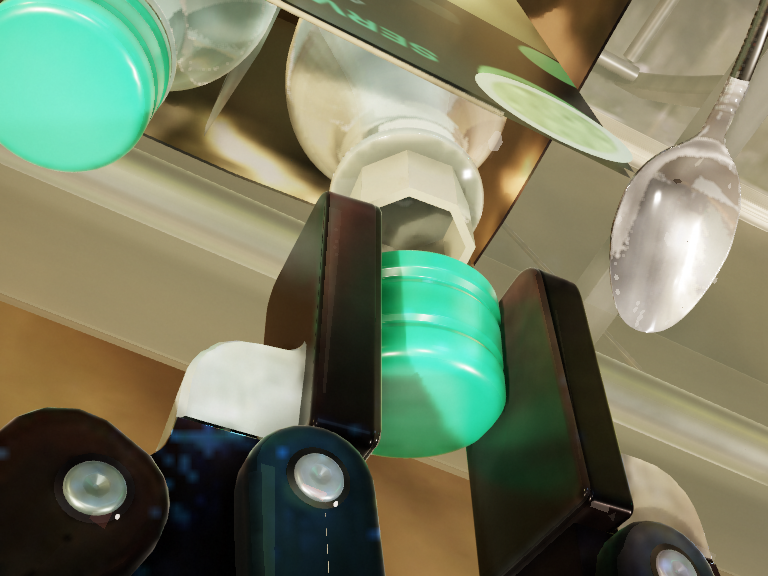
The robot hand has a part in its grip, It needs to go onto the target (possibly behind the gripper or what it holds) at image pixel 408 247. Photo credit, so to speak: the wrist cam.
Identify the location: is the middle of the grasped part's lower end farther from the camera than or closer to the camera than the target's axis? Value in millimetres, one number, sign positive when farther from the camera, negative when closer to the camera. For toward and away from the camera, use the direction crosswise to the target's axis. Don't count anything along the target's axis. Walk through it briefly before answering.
Leading end at [406, 308], target at [408, 247]
Gap along the axis ≈ 16.4 mm
Pushed straight on, it lands at [403, 249]
Its miss has a component of 1.1 px farther from the camera
Scale that way ≈ 5.65 px/mm
Offset = 1.1 / 5.65 = 0.2 mm
So: 0.2

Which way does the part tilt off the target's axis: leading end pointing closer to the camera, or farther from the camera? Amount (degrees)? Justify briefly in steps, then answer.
Leading end at [406, 308]
10 mm back along its center line: [405, 367]
If it were straight, that would be at [408, 351]
The difference has a component of 18.2 px farther from the camera
At about 6.16 px/mm, that's 18.2 / 6.16 = 3.0 mm
Its rear end leans asin(3.0 / 10) = 17° that way, so its leading end points closer to the camera
So: 17 degrees closer

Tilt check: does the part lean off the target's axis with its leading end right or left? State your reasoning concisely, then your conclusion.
Leading end at [406, 308]
10 mm back along its center line: [405, 367]
If it were straight, that would be at [408, 351]
The difference has a component of 3.9 px left
At about 7.69 px/mm, that's 3.9 / 7.69 = 0.5 mm
Its rear end leans asin(0.5 / 10) = 3° that way, so its leading end points right
So: Right
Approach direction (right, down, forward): [-0.01, -0.54, 0.84]
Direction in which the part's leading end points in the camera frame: [0.03, -0.76, 0.65]
